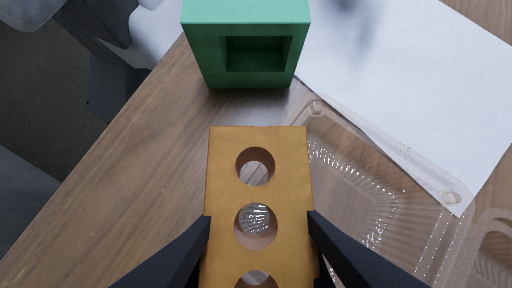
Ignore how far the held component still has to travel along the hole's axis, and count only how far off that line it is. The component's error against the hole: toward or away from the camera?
Toward
